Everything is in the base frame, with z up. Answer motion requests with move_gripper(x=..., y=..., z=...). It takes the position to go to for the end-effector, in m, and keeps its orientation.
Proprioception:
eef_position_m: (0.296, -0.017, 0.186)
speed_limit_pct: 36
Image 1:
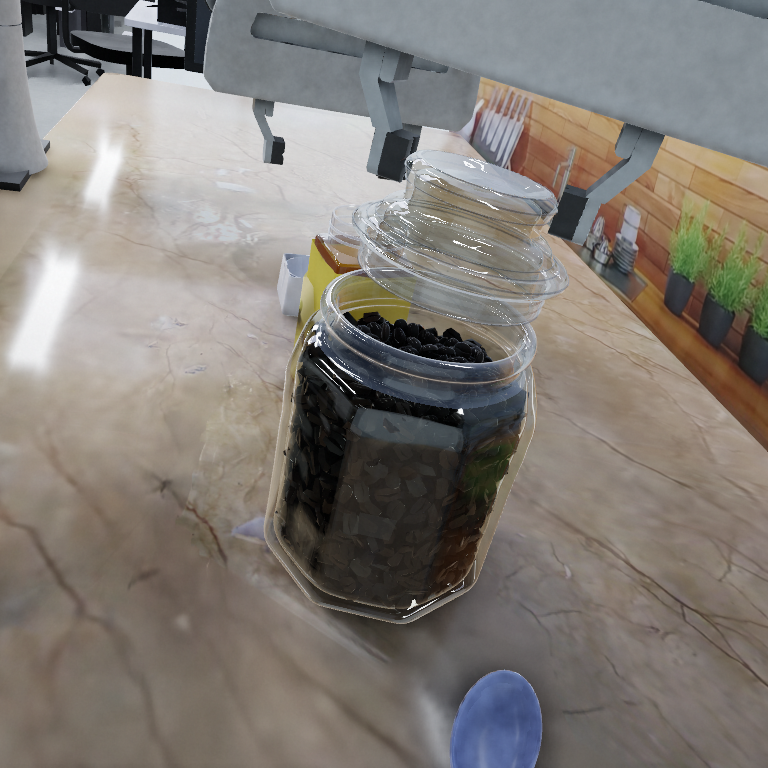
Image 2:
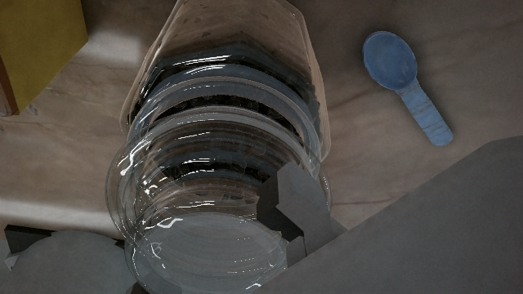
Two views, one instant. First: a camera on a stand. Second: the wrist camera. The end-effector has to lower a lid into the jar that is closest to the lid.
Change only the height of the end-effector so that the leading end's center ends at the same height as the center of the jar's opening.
move_gripper(x=0.296, y=-0.017, z=0.172)
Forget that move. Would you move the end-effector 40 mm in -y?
move_gripper(x=0.296, y=-0.057, z=0.186)
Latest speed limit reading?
36%
